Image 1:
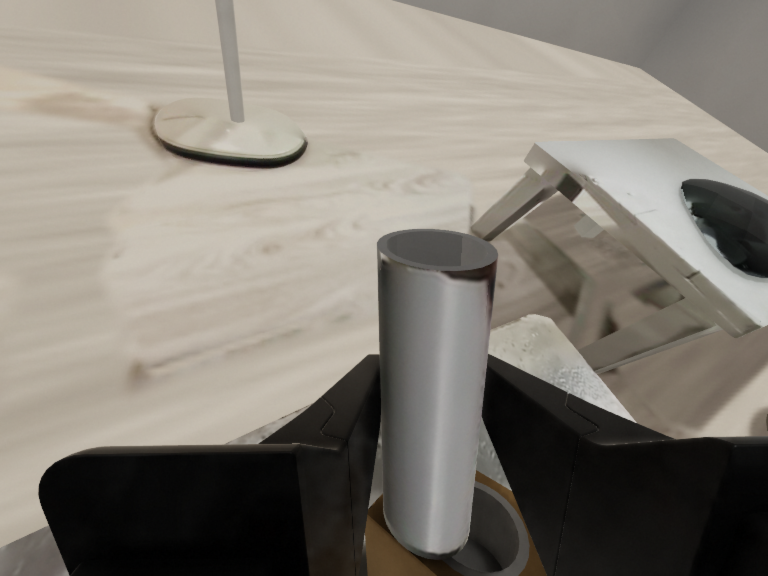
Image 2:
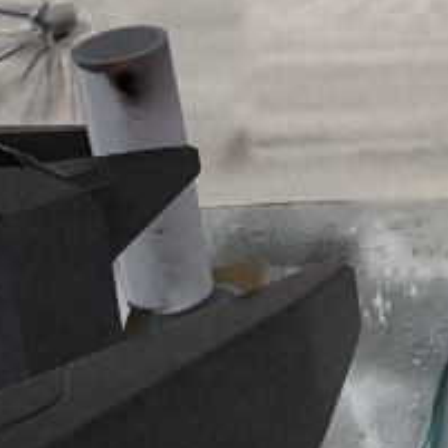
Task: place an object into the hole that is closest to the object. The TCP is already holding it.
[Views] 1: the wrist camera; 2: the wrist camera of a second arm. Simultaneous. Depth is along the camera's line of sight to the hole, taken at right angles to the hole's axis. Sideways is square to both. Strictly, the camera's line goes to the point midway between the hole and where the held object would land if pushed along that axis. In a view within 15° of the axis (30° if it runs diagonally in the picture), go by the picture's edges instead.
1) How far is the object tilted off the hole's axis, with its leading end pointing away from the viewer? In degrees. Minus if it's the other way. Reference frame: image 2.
1
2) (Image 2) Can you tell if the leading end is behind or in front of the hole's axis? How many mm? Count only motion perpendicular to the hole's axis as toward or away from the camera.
Behind, 15.3 mm
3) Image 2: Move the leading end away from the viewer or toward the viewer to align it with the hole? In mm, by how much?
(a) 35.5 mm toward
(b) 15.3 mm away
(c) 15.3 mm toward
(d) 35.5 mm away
c
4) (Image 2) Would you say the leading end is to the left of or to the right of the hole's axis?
Left
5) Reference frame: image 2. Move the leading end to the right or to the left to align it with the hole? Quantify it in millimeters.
Right, 6.5 mm
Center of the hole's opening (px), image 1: (470, 522)
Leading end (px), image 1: (424, 515)
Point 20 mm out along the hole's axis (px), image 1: (473, 481)
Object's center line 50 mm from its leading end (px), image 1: (428, 404)
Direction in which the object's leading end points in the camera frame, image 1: [0.02, 0.94, 0.33]
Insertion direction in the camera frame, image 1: [0.03, 0.95, 0.33]
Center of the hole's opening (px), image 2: (194, 310)
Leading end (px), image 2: (170, 292)
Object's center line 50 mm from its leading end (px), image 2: (147, 177)
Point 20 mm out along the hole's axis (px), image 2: (185, 265)
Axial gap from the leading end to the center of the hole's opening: 1.2 mm
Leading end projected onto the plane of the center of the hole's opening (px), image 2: (171, 295)
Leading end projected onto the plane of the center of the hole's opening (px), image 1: (424, 517)
